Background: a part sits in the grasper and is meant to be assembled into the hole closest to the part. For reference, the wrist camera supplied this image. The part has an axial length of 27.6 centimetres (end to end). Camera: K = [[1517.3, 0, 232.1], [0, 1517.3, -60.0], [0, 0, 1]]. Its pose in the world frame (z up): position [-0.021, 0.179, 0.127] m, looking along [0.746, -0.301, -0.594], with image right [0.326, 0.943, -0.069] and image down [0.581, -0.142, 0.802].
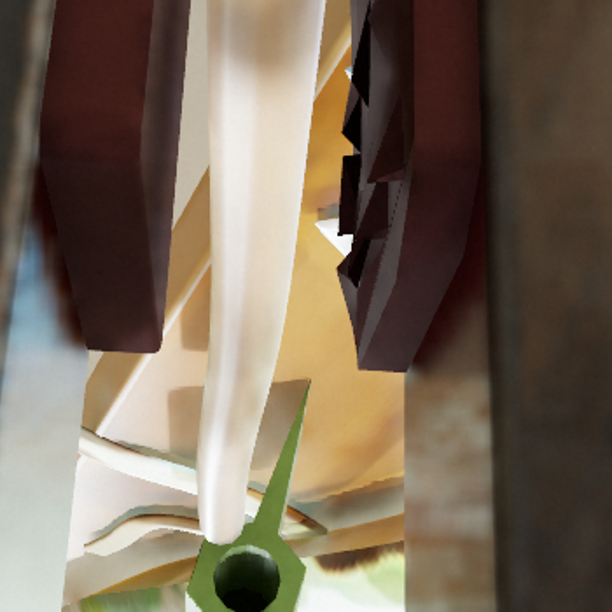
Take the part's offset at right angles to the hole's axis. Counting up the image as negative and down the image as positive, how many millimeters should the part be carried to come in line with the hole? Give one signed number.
+5 mm
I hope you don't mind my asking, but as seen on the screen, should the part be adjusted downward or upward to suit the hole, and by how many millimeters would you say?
Downward, 5 mm
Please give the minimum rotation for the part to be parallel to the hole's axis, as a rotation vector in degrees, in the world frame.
[-2, -5, 0]
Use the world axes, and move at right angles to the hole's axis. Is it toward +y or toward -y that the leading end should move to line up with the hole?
+y
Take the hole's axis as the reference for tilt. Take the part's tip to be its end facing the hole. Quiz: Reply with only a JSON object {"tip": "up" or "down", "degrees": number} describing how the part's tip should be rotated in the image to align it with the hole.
{"tip": "down", "degrees": 6}
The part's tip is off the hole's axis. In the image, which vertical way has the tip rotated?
Up
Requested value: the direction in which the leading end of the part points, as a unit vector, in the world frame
[0.93, -0.35, -0.10]
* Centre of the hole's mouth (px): (246, 579)
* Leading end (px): (221, 521)
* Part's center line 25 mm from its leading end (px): (223, 496)
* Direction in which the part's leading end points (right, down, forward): [-0.02, 0.51, 0.86]
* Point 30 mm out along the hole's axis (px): (251, 539)
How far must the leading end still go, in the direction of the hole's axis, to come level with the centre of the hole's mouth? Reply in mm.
Hard to tell from nearly end-on: roughly 3 to 39 mm. A side view would help.
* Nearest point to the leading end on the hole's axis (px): (250, 549)
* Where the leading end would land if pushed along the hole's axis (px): (220, 552)
